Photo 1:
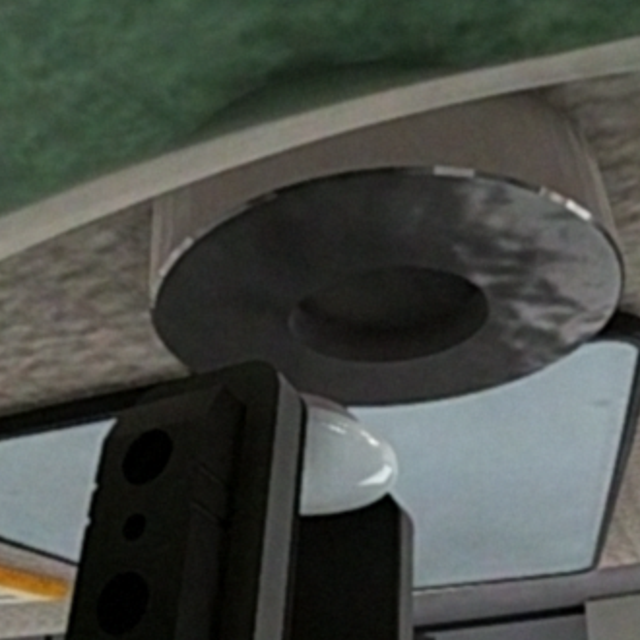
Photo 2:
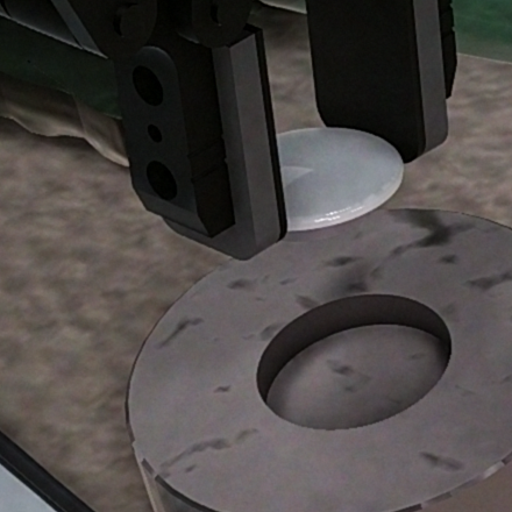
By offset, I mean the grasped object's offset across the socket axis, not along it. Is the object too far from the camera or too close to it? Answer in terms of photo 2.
Too far from the camera, by 15.5 mm.

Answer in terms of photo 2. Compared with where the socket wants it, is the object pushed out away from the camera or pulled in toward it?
Pushed out

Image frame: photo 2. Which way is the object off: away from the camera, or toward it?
away

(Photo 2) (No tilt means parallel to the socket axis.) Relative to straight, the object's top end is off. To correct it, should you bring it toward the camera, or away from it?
toward

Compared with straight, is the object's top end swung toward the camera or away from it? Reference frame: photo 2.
The top end is swung away from the camera.

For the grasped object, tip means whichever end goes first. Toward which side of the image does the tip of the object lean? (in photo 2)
Left

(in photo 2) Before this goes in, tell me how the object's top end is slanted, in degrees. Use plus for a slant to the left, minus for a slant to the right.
-7°
